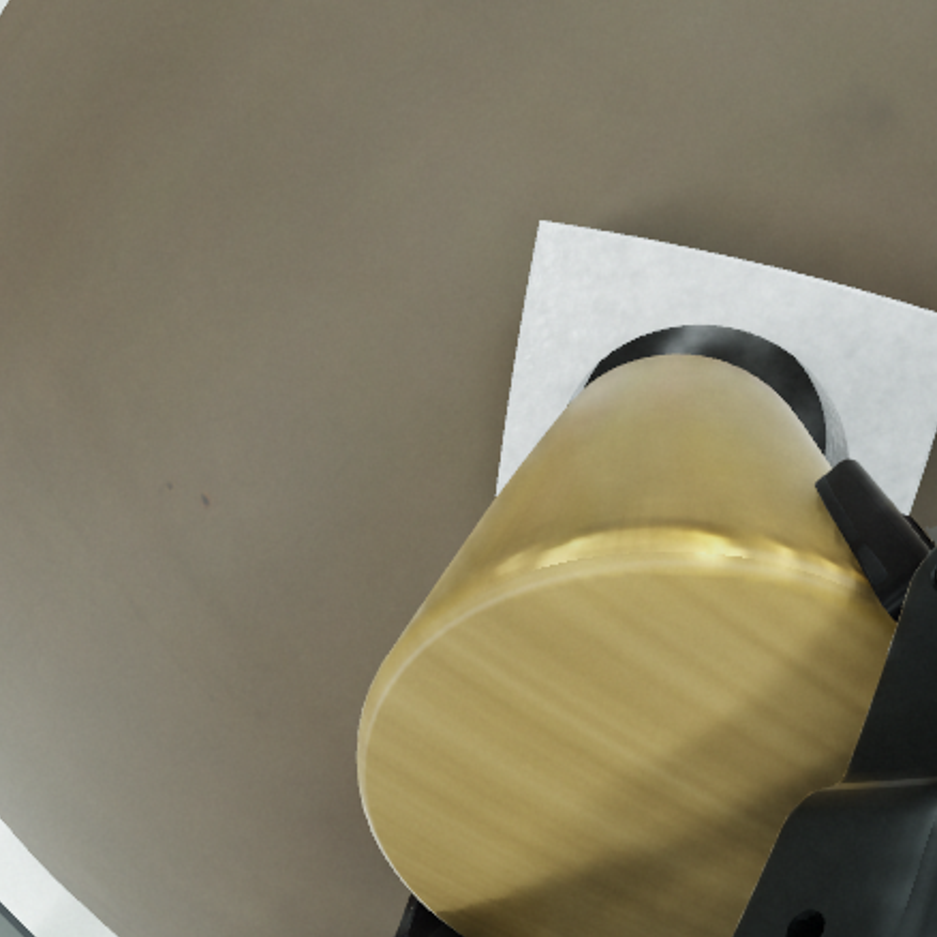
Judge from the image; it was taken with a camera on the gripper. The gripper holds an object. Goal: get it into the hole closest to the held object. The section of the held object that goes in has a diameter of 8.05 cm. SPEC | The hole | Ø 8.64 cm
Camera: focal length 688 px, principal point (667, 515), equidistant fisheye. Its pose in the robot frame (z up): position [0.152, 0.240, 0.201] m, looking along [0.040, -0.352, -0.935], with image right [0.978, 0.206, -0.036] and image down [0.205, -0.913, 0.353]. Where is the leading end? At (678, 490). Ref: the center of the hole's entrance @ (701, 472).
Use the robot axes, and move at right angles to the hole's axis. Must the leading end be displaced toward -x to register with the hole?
No

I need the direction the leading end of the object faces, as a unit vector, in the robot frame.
[-0.01, 0.01, -1.00]

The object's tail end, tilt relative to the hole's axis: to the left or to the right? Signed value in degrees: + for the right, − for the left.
0.7

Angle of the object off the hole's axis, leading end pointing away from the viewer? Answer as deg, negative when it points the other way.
-0.5

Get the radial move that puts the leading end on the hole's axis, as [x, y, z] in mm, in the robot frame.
[5.3, 6.2, 0.0]

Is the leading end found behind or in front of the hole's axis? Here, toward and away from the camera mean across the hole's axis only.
Behind

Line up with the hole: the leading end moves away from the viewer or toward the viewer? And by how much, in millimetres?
5.0 mm toward

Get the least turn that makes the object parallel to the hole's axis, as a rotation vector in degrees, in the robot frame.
[0, -1, 0]

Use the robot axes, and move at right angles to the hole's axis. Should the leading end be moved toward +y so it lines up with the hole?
Yes
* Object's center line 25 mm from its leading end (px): (678, 522)
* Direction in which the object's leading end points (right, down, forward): [0.02, -0.36, 0.93]
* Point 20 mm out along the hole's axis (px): (702, 495)
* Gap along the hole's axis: 1.5 mm
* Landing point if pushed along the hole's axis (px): (679, 489)
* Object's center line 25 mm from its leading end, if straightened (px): (677, 521)
